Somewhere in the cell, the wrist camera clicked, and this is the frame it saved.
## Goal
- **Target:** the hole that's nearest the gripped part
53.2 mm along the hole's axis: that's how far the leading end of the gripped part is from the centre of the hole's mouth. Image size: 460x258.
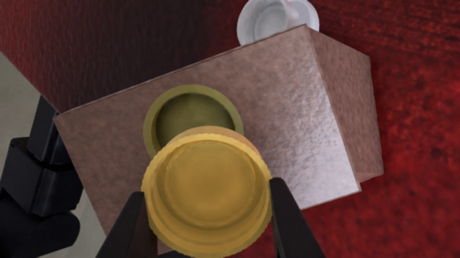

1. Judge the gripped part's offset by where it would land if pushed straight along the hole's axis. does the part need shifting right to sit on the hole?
no
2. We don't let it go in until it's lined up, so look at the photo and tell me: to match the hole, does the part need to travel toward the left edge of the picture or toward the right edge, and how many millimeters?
Toward the left edge, 12.5 mm
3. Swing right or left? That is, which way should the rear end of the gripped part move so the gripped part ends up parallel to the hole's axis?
Left
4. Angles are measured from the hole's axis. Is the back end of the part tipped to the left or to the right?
right
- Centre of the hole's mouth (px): (193, 134)
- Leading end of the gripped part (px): (210, 179)
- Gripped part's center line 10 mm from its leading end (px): (208, 193)
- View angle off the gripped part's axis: 20°
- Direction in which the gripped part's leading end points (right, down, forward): [0.01, -0.24, 0.97]
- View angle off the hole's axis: 16°
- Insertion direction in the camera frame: [0.07, -0.22, 0.97]
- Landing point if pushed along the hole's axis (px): (226, 133)
